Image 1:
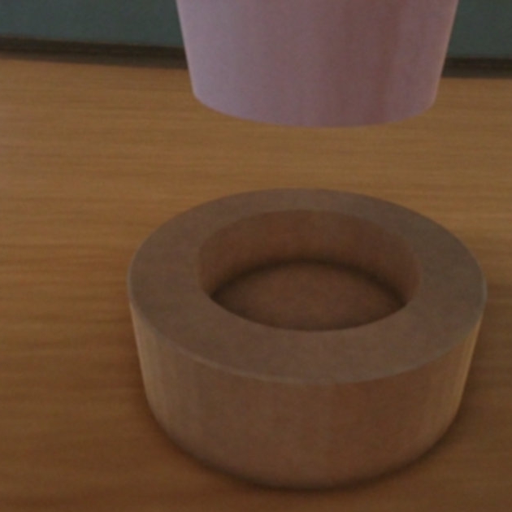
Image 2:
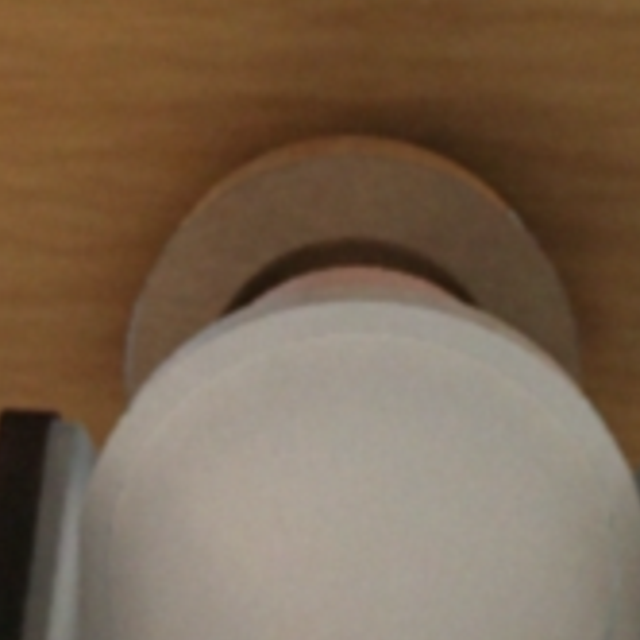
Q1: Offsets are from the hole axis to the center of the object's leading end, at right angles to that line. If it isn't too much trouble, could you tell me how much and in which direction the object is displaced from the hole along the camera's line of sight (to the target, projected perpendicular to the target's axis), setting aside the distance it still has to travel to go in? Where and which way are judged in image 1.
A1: 4 mm away from the camera
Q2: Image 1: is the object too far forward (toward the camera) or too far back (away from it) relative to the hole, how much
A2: too far back, 4 mm
